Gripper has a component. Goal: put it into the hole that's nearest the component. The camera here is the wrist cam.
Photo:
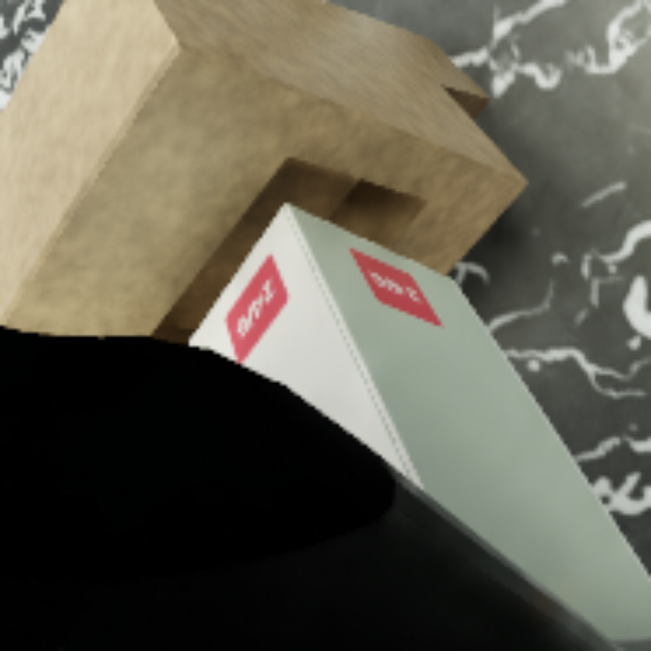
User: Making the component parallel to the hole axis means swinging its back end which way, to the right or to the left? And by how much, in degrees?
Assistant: right, 5°

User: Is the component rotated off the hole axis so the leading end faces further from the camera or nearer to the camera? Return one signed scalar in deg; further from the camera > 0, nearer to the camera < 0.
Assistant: 18

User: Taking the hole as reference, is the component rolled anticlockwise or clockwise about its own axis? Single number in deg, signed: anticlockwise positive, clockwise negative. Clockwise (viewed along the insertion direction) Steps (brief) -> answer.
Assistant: Across its leading end, its midline runs from (203, 468) to (375, 242)
Matched to the hole, that would run from (204, 468) to (375, 241)
So it's rolled about 0°
So: 0

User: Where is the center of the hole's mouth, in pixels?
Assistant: (272, 293)

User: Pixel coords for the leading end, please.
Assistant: (283, 365)

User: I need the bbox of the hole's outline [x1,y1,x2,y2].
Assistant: [115, 155, 429, 391]

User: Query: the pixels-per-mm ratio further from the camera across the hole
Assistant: 3.2

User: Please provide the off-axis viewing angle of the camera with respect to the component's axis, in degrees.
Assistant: 43°

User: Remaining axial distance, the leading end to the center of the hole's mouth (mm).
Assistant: 13.9 mm

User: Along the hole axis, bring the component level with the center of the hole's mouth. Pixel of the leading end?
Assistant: (250, 303)
